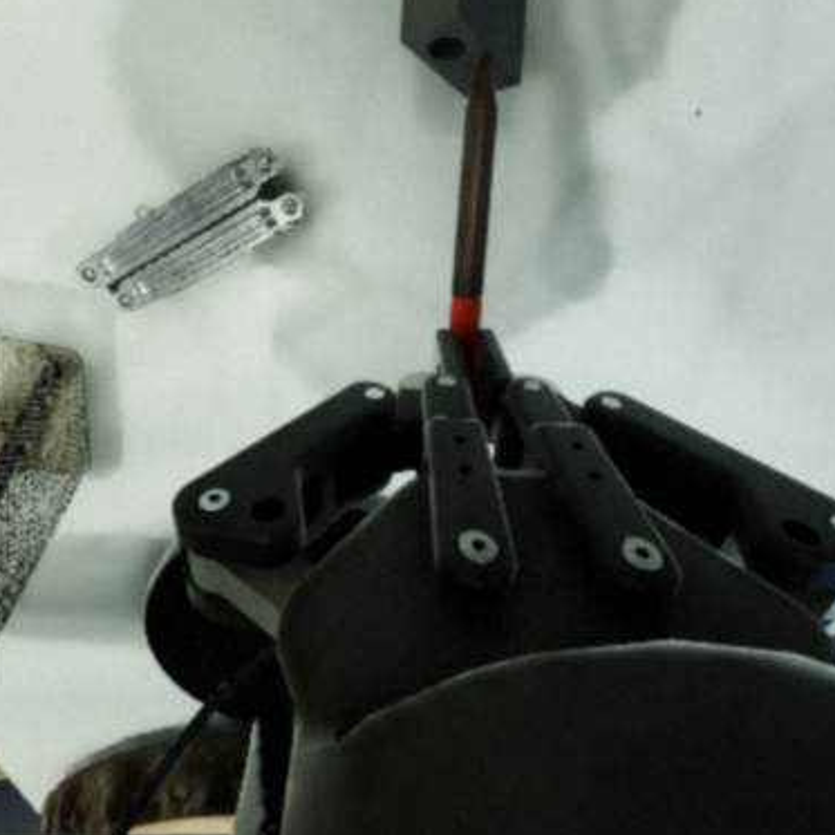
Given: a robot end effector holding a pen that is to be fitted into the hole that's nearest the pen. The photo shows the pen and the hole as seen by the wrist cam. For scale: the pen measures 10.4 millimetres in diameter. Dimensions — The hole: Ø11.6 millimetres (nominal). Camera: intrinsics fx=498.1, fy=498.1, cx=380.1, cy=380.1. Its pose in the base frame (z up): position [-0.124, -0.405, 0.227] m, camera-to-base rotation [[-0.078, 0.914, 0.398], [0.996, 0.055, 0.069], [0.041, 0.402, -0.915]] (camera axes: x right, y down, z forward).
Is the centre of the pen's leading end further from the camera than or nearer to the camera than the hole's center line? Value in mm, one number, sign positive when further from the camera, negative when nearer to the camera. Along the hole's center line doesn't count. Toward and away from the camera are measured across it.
0.0
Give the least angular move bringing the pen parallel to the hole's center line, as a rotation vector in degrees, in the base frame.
[0, -7, -1]
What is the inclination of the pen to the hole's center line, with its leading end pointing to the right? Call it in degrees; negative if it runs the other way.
0
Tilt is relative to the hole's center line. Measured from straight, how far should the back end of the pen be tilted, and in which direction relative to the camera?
7°, toward the camera
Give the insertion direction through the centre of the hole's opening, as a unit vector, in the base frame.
[-0.94, 0.00, -0.34]
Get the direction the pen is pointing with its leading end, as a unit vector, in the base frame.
[-0.97, -0.02, -0.23]
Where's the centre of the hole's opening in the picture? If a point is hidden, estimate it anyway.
(446, 49)
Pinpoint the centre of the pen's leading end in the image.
(486, 51)
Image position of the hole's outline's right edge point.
(465, 48)
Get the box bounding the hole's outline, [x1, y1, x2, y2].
[427, 37, 465, 60]
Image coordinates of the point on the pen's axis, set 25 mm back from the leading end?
(479, 138)
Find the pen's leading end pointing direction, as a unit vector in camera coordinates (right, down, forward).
[0.05, -0.98, -0.18]
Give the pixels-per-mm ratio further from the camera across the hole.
2.0
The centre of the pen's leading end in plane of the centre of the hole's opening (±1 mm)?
yes
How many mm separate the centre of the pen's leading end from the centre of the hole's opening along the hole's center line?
0.8 mm
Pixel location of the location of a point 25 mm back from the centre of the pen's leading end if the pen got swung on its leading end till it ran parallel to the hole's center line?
(480, 134)
